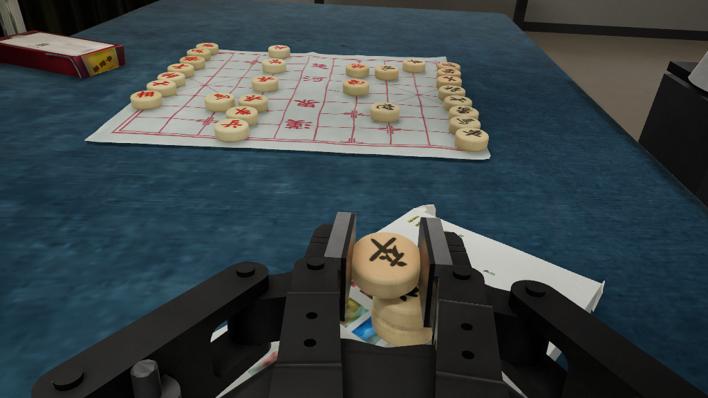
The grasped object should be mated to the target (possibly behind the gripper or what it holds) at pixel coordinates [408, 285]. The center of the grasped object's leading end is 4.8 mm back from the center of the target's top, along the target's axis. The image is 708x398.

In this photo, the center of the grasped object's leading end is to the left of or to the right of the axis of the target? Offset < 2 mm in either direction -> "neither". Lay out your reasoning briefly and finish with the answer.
Bottom at [385, 273], target at [408, 285]
Gap along the axis ≈ 4.8 mm
Pushed straight on, it lands at [384, 283]
Its miss has a component of 24.6 px to the left
Scale that way ≈ 2.74 px/mm
Offset = 24.6 / 2.74 = 9.0 mm
So: left
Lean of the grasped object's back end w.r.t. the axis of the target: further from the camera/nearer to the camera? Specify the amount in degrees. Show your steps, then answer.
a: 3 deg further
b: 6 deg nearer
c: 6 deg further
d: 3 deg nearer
Bottom at [385, 273]
10 mm back along its center line: [386, 253]
If it were straight, that would be at [387, 251]
The difference has a component of 1.9 px nearer to the camera
At about 1.75 px/mm, that's 1.9 / 1.75 = 1.1 mm
Its back end leans asin(1.1 / 10) = 6° that way, so its bottom points further from the camera
So: b
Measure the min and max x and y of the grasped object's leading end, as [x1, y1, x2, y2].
[350, 249, 419, 300]
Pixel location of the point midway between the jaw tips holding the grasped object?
[386, 247]
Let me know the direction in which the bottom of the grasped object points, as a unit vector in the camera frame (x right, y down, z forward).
[-0.01, 0.79, 0.61]
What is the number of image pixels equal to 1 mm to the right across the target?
2.8
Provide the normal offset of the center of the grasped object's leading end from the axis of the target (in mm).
9.0
